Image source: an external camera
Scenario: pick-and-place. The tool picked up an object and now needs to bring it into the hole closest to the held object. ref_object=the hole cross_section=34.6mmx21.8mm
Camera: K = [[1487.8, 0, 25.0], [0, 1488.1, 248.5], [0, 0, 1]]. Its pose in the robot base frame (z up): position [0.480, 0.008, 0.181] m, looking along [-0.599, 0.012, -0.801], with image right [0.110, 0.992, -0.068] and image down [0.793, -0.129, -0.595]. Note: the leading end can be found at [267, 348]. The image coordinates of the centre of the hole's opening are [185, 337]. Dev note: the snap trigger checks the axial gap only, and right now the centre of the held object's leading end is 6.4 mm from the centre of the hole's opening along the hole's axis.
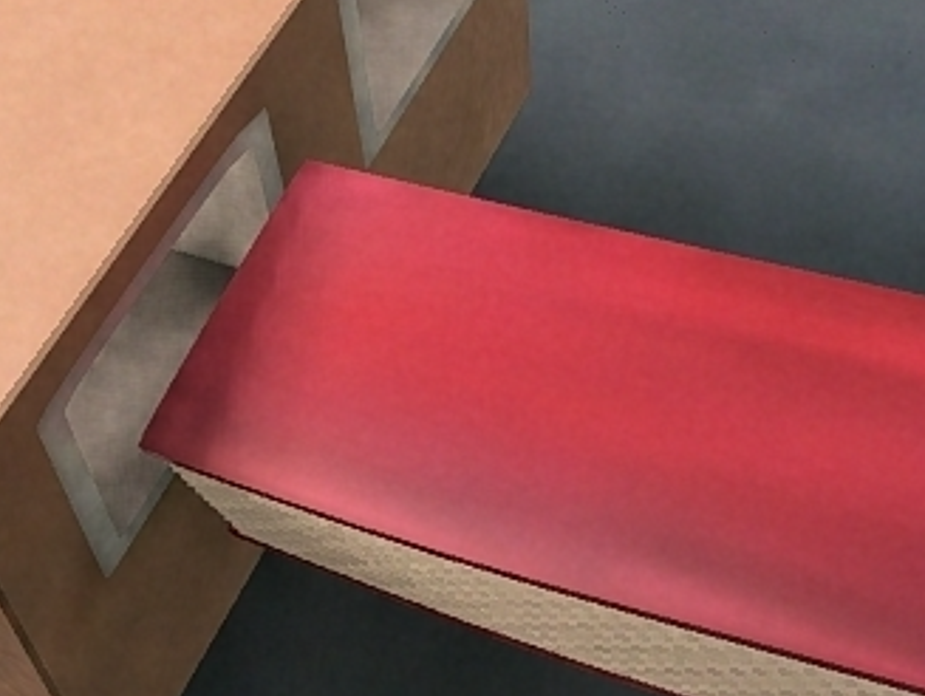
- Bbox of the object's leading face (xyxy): [133, 154, 384, 537]
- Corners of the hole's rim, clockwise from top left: [250, 134], [284, 282], [119, 541], [61, 406]
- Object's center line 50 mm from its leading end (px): [809, 494]
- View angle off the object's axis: 52°
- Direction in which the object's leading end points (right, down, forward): [-0.65, -0.16, 0.74]
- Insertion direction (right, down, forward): [-0.80, -0.25, 0.55]
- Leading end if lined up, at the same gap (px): [243, 356]
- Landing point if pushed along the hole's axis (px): [210, 329]

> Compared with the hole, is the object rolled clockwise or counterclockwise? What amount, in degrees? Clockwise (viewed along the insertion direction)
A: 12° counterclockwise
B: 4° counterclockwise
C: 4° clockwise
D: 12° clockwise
A

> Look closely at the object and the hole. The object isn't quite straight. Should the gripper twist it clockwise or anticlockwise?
clockwise

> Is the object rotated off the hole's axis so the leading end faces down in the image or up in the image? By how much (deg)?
Down, 2°

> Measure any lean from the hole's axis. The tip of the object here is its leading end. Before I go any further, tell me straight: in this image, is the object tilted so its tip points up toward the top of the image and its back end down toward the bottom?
No

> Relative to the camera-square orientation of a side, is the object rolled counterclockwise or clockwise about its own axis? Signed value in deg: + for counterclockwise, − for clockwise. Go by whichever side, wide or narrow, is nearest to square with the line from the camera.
-22

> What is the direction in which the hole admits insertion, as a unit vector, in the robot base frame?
[-0.61, -0.75, -0.24]

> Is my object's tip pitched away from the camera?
Yes.

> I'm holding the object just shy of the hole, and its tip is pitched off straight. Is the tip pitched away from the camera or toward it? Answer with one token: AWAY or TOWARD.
AWAY

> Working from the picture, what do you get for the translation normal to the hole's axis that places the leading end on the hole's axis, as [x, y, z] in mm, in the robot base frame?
[2.5, -3.0, 3.1]

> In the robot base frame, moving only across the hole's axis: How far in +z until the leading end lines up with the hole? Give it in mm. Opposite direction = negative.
3

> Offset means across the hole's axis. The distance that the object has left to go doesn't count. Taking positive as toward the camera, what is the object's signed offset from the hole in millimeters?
-5 mm

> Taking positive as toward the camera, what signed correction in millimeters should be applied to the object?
+5 mm
